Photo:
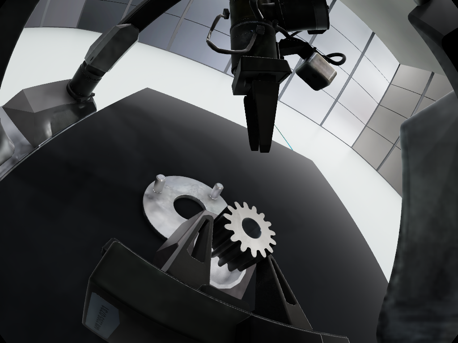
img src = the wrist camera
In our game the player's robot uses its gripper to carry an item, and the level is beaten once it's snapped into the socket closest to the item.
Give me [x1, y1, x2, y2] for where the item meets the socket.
[160, 190, 270, 300]
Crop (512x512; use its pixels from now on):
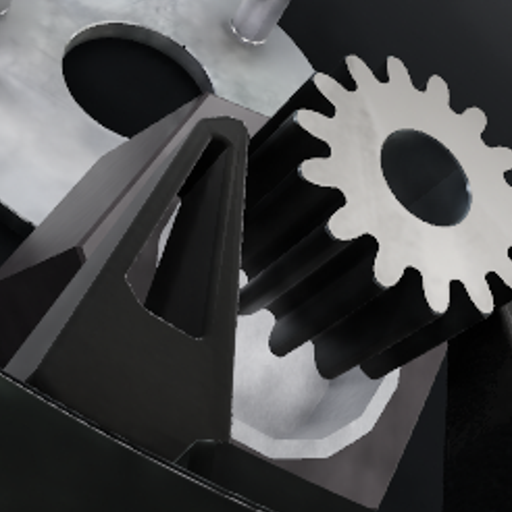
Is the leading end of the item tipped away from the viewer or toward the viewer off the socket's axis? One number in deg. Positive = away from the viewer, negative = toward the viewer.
3
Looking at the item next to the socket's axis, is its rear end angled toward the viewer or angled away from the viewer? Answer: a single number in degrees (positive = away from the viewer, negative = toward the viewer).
-3
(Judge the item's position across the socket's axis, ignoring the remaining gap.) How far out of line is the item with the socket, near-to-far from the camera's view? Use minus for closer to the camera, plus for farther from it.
-2.3 mm
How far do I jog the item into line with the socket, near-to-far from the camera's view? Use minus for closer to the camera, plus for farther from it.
+2.3 mm
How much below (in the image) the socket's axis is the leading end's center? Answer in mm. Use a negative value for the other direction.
-5.9
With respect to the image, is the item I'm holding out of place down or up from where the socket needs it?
up
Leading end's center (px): (326, 256)
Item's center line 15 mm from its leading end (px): (383, 212)
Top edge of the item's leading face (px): (268, 142)
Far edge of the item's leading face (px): (414, 226)
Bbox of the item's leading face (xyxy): [205, 142, 433, 380]
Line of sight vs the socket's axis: 41°
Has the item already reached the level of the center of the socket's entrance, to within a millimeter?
No
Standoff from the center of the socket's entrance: 14.2 mm
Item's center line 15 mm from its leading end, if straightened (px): (395, 230)
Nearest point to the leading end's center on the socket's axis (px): (349, 288)
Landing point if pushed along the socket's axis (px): (269, 275)
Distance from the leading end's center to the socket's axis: 6.4 mm
